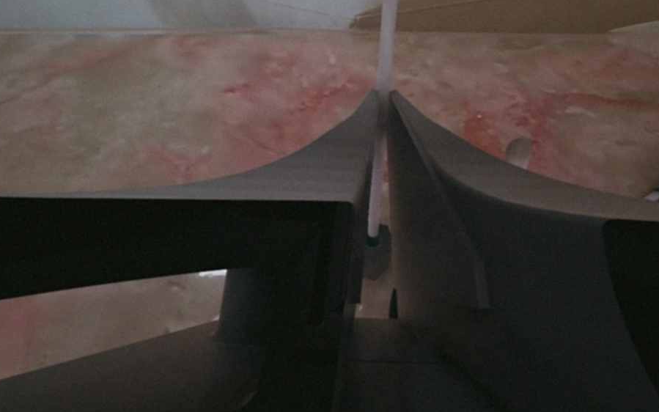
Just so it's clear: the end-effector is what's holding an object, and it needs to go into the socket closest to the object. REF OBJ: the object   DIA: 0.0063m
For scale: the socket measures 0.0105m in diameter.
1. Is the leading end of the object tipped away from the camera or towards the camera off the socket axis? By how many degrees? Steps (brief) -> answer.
If it were straight, the object would be seen about 25° from end-on
It's seen about 35° from end-on
Its upper end leans 35 - 25 = 10° away from the camera, so its leading end points towards the camera
=> 10° towards

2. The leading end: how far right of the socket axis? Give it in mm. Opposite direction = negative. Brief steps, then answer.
Leading end at (372, 234), socket at (372, 239)
Gap along the axis ≈ 3.1 mm
Pushed straight in, it lands at (372, 237)
Its miss has a component of 0.5 px left
Scale that way ≈ 1.56 px/mm
Offset = 0.5 / 1.56 = 0.3 mm
=> -0.3

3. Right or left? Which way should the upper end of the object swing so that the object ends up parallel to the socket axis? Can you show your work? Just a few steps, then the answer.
Leading end at (372, 234)
50 mm back along its center line: (377, 177)
If it were straight, that would be at (378, 190)
The difference has a component of 2.7 px left
At about 2.07 px/mm, that's 2.7 / 2.07 = 1.3 mm
Its upper end leans asin(1.3 / 50) = 1° that way, so its leading end points right
=> Right
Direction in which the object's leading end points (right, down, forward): [-0.02, 0.64, 0.77]
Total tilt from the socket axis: 10°
